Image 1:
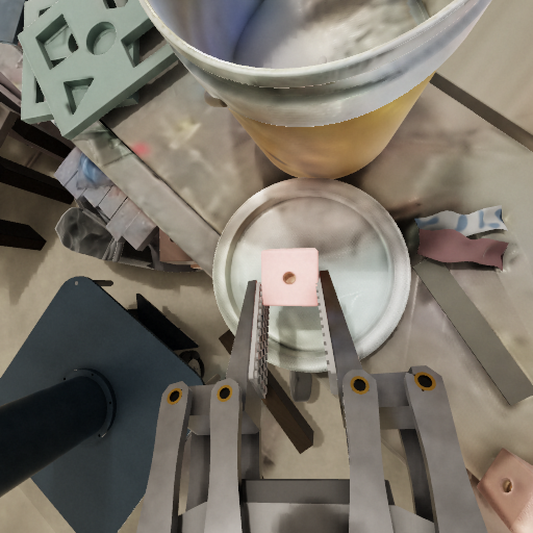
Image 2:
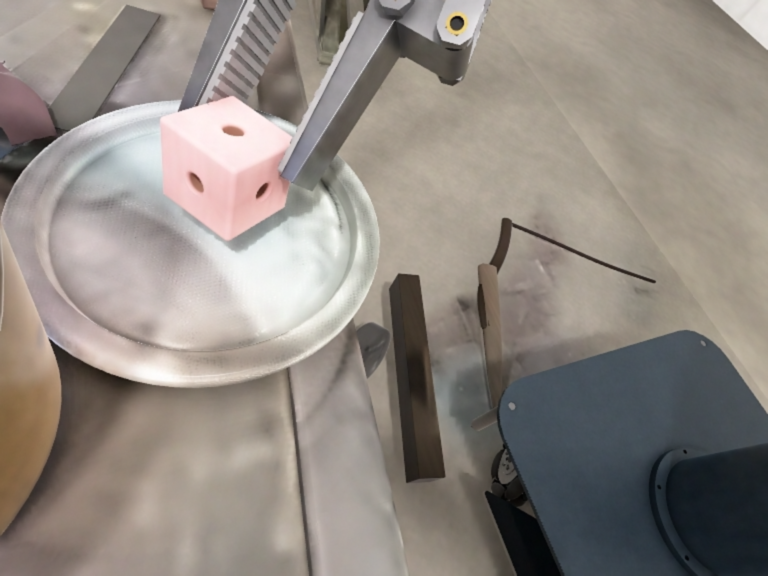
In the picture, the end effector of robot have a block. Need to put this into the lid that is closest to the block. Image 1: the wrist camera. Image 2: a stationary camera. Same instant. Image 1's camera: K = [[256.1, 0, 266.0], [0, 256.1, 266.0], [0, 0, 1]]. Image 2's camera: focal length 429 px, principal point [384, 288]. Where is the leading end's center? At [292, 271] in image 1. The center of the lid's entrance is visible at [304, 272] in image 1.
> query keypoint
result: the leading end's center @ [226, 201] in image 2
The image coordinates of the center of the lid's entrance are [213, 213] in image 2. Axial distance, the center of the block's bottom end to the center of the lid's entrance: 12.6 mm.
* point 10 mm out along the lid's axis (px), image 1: [303, 271]
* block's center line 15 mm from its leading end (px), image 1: [291, 274]
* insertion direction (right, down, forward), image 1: [0.19, 0.07, 0.98]
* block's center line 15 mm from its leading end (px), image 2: [230, 167]
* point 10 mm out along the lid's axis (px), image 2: [212, 195]
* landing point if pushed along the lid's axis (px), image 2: [228, 223]
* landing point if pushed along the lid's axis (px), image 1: [294, 272]

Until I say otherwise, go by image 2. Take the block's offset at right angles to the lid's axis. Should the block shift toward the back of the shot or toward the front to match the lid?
Toward the back

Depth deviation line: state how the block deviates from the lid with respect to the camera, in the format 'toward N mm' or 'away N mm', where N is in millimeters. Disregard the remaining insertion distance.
toward 4.9 mm

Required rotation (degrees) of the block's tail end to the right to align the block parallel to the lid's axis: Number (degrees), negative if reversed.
-6

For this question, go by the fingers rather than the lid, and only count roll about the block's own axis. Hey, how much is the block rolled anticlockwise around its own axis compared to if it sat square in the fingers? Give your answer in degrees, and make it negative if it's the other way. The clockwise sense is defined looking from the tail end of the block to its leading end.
-8

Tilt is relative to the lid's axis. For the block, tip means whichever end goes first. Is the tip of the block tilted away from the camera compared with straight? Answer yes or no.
no

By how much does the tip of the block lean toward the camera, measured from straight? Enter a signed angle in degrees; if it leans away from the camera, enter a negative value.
8°
